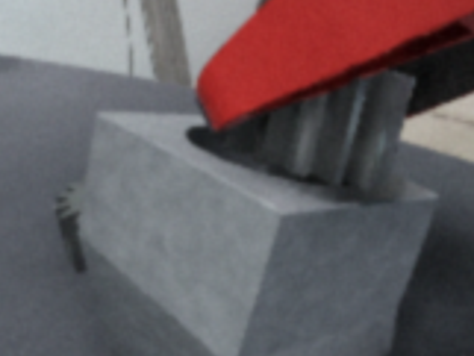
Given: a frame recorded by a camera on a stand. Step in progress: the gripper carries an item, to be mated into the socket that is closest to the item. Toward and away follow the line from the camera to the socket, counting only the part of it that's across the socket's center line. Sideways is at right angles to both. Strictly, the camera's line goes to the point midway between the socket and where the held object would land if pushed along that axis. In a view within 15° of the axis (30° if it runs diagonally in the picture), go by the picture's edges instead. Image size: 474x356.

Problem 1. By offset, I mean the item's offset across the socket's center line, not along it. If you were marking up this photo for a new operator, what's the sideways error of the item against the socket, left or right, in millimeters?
Right, 7 mm
